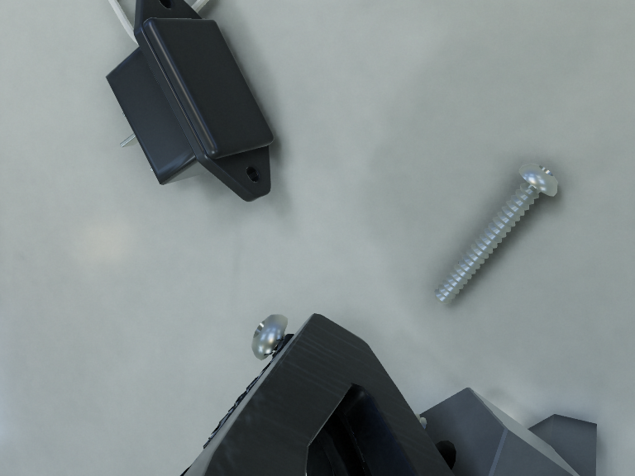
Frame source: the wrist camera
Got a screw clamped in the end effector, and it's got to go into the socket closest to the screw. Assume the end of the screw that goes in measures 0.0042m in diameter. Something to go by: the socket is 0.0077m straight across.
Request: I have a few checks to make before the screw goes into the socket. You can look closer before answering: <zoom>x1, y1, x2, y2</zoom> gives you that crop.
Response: <zoom>370, 346, 500, 476</zoom>
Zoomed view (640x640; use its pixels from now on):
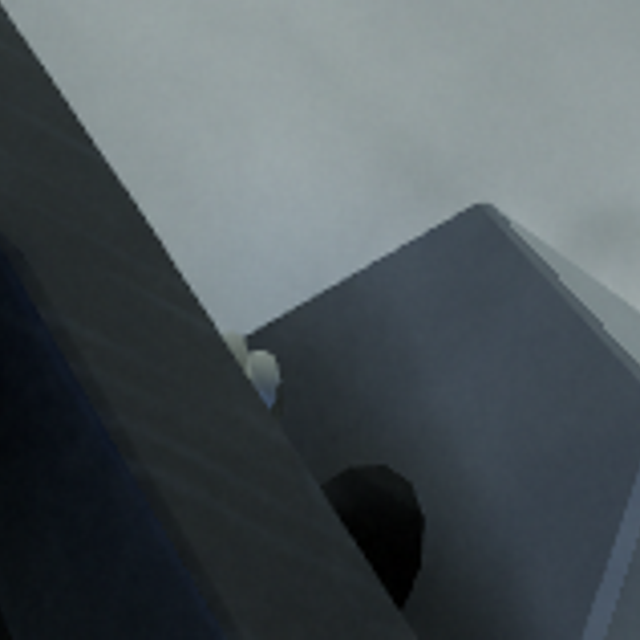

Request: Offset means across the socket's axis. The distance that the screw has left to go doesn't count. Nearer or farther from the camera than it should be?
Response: farther

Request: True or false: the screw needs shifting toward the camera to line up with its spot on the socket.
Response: True

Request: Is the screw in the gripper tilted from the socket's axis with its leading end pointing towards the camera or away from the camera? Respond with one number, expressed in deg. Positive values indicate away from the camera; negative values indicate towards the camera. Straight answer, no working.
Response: -5

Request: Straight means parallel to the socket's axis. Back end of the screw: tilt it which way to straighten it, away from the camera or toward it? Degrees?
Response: Toward the camera, 5°

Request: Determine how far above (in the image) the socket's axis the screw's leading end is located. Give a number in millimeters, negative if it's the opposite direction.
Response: 3

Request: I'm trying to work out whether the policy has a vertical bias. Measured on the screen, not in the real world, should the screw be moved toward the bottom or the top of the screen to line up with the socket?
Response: Bottom
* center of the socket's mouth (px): (340, 569)
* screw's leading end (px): (261, 419)
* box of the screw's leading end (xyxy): [222, 364, 301, 474]
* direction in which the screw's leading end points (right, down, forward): [0.80, 0.54, 0.24]
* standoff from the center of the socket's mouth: 3 mm
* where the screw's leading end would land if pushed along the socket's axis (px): (327, 463)
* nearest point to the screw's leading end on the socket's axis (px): (271, 524)
